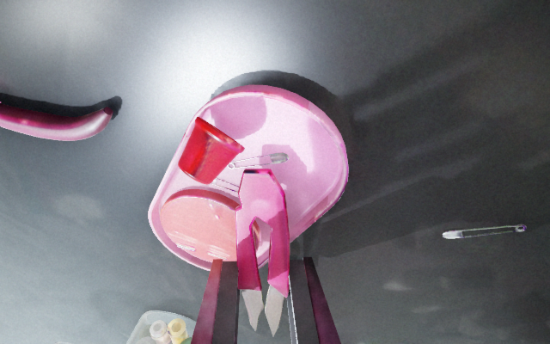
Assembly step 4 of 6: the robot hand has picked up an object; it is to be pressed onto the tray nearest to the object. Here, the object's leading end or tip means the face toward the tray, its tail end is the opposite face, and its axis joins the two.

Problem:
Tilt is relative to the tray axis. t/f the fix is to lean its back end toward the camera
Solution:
false
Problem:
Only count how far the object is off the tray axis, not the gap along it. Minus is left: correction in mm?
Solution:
-22.0 mm
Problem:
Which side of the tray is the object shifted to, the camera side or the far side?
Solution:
The far side, 14.1 mm.
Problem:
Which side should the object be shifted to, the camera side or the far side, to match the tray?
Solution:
The camera side, 14.1 mm.
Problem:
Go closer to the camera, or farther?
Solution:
Closer.
